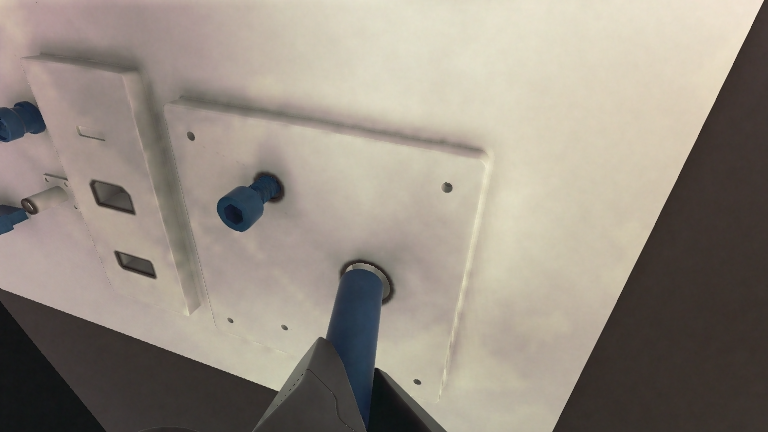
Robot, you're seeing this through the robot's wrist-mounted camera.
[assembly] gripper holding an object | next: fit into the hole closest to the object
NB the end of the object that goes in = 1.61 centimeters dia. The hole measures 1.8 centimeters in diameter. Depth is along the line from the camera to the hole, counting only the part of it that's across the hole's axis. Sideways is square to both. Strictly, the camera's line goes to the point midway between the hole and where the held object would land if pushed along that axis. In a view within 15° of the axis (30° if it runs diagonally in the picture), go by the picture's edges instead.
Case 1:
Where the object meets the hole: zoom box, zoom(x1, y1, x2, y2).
zoom(250, 190, 470, 410)
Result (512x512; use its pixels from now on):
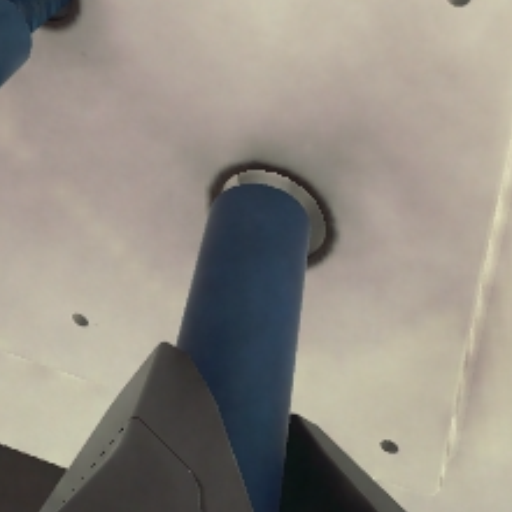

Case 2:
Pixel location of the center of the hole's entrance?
[270, 218]

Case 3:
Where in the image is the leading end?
[259, 221]

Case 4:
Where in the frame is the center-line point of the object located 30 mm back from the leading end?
[228, 392]

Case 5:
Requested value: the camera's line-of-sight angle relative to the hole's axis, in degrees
44.9°

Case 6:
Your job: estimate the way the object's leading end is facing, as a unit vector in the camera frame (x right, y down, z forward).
[0.08, -0.56, 0.83]

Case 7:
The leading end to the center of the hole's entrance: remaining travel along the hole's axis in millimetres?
6.1 mm

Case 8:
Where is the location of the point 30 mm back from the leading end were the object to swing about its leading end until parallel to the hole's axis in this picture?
[169, 372]

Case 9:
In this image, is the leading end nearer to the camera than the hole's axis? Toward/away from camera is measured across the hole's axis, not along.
yes

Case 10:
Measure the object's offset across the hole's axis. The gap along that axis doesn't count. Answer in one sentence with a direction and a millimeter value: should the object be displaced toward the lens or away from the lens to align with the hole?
It should be displaced 4.4 mm away from the lens.

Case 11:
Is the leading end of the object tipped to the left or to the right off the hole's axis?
left

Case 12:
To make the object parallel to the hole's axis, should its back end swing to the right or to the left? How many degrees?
left, 14.4°
